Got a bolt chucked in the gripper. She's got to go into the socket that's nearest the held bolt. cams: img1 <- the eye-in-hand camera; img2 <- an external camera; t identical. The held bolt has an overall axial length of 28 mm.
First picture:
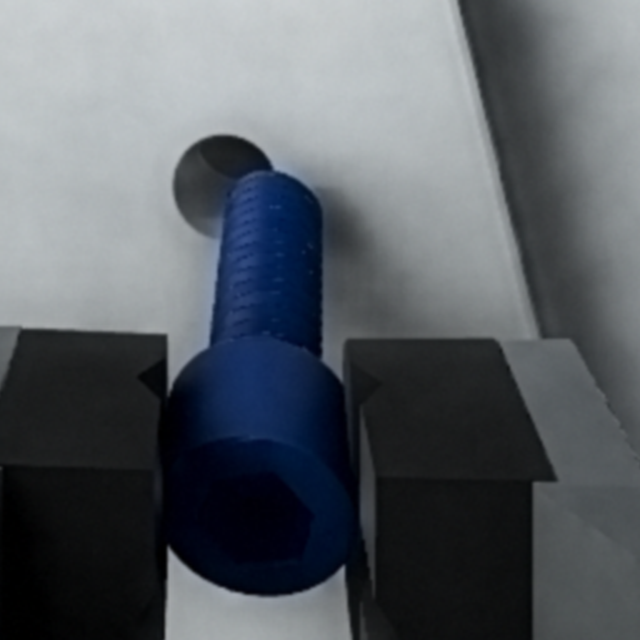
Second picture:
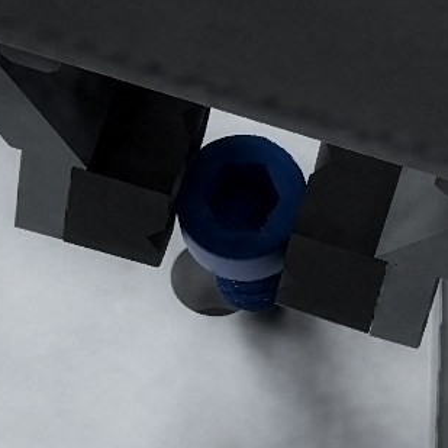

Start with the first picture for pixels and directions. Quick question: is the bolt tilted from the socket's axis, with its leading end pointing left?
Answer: Yes

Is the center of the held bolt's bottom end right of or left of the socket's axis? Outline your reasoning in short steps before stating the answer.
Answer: Leading end at (273, 209), socket at (226, 189)
Gap along the axis ≈ 3.0 mm
Pushed straight in, it lands at (275, 195)
Its miss has a component of 49.9 px right
Scale that way ≈ 11.79 px/mm
Offset = 49.9 / 11.79 = 4.2 mm
Answer: Right

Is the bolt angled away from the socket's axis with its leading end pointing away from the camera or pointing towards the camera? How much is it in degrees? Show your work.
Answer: Leading end at (273, 209)
20 mm back along its center line: (261, 408)
If it were straight, that would be at (255, 331)
The difference has a component of 78.5 px away from the camera
At about 14.75 px/mm, that's 78.5 / 14.75 = 5.3 mm
Its rear end leans asin(5.3 / 20) = 15° that way, so its leading end points towards the camera
Answer: 15° towards

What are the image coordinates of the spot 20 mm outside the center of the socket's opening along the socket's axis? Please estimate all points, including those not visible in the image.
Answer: (197, 301)

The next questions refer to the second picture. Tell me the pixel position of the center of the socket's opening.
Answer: (216, 276)

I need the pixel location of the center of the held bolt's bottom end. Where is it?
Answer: (255, 273)

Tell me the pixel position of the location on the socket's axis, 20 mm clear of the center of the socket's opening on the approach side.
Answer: (216, 172)

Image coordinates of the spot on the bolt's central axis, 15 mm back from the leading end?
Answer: (248, 233)

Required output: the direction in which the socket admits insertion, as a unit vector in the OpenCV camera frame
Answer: [-0.03, 0.49, 0.87]

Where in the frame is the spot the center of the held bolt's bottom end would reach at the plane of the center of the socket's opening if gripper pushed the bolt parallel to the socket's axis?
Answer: (255, 288)

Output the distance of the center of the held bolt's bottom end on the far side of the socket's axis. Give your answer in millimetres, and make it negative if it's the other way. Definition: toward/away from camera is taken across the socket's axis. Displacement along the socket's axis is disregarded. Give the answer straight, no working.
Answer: -1.4

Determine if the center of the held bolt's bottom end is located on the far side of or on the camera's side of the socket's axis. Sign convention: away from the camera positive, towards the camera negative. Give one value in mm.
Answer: -1.4

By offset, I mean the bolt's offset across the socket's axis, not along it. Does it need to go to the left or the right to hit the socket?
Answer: left

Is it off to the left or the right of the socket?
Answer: right
